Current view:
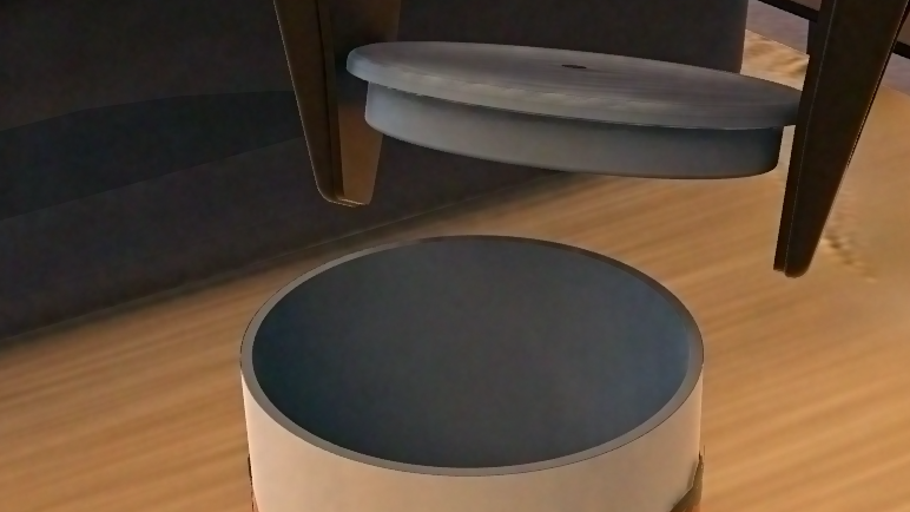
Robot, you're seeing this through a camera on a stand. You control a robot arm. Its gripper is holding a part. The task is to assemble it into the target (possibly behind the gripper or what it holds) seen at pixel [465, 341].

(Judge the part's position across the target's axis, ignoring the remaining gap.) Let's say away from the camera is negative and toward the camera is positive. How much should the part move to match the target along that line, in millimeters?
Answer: +19 mm
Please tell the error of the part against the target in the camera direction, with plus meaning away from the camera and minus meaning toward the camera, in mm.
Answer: +19 mm
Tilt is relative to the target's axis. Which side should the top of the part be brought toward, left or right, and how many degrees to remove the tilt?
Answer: Left, 8°
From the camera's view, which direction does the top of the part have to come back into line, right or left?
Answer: Left
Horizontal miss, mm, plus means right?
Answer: 10 mm
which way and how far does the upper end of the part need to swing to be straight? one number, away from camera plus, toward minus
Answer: -16°
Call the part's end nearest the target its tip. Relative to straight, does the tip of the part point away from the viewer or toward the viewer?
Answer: toward
